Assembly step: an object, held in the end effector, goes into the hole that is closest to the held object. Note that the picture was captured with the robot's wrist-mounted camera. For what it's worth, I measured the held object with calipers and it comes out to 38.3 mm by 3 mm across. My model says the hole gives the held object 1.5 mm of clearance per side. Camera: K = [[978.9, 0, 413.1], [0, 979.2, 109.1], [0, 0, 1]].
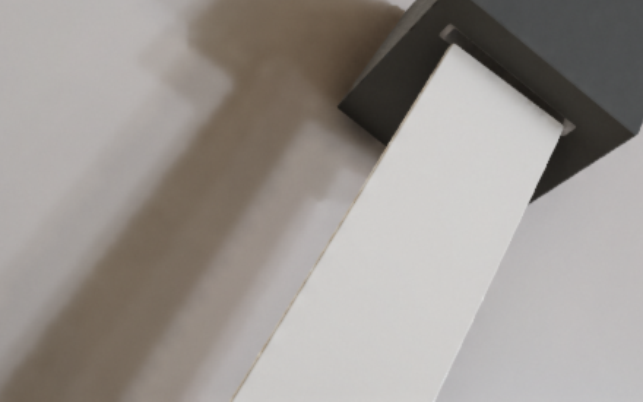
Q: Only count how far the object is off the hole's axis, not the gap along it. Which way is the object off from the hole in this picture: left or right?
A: right
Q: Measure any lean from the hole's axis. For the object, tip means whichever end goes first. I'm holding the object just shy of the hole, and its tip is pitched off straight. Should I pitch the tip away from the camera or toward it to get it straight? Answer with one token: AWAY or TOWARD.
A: AWAY
